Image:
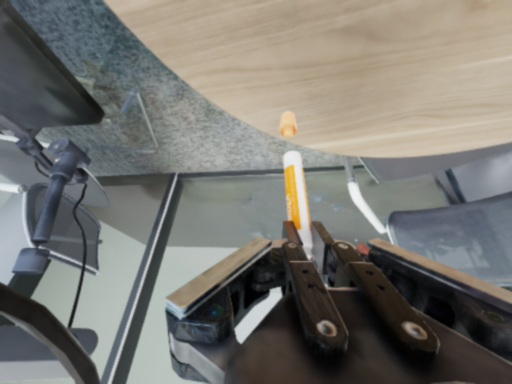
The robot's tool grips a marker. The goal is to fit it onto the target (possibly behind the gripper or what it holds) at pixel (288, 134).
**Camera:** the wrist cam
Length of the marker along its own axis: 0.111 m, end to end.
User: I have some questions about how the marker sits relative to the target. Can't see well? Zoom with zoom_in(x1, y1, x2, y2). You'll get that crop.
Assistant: zoom_in(230, 100, 330, 200)
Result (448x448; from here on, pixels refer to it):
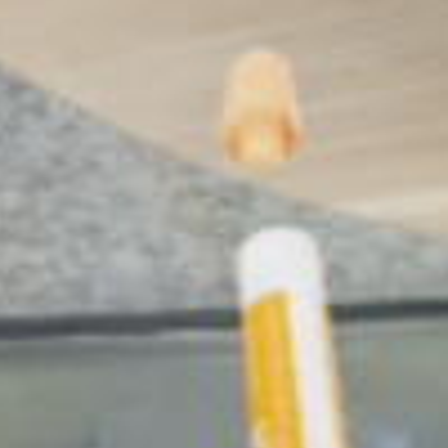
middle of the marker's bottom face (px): [277, 254]
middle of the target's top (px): [261, 154]
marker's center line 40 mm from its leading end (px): [294, 406]
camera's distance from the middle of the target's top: 24.0 cm
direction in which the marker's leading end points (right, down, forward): [0.01, -0.84, 0.54]
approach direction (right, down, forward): [0.07, -0.85, 0.52]
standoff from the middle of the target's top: 33.8 mm
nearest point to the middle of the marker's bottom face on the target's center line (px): [263, 262]
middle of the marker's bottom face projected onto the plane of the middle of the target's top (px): [274, 146]

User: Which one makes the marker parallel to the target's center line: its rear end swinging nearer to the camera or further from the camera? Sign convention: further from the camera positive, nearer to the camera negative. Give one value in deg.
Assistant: +0.8

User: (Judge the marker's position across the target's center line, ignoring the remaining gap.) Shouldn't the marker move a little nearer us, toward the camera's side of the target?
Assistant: No

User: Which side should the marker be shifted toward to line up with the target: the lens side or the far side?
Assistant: the far side

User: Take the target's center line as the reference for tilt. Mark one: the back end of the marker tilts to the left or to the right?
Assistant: right

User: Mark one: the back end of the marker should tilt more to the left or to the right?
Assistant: left
